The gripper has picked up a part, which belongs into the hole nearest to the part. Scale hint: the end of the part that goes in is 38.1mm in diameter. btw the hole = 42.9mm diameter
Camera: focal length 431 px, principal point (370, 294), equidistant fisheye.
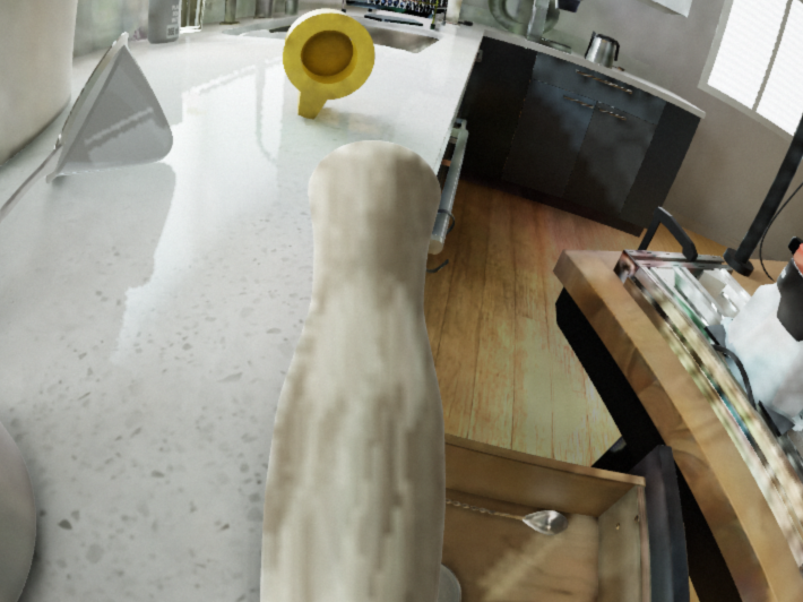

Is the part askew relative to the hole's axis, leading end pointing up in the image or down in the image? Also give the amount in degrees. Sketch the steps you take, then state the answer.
Leading end at (375, 178)
50 mm back along its center line: (365, 340)
If it were straight, that would be at (416, 289)
The difference has a component of 60.6 px down in the image
At about 3.19 px/mm, that's 60.6 / 3.19 = 19.0 mm
Its back end leans asin(19.0 / 50) = 22° that way, so its leading end points up in the image
Answer: Up, 22 deg

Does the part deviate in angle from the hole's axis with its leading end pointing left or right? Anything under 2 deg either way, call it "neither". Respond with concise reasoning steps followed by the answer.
Leading end at (375, 178)
50 mm back along its center line: (365, 340)
If it were straight, that would be at (416, 289)
The difference has a component of 45.3 px left
At about 4.47 px/mm, that's 45.3 / 4.47 = 10.1 mm
Its back end leans asin(10.1 / 50) = 12° that way, so its leading end points right
Answer: Right

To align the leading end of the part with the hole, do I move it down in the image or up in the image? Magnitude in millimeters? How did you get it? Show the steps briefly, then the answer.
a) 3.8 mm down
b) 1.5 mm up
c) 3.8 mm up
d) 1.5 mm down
Leading end at (375, 178), hole at (329, 57)
Gap along the axis ≈ 219.2 mm
Pushed straight in, it lands at (325, 52)
Its miss has a component of 4.8 px up in the image
Scale that way ≈ 1.25 px/mm
Offset = 4.8 / 1.25 = 3.8 mm
Answer: a

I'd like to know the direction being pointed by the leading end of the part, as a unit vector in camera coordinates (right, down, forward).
[0.05, -0.90, 0.43]

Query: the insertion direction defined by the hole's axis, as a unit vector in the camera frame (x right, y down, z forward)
[-0.16, -0.66, 0.73]
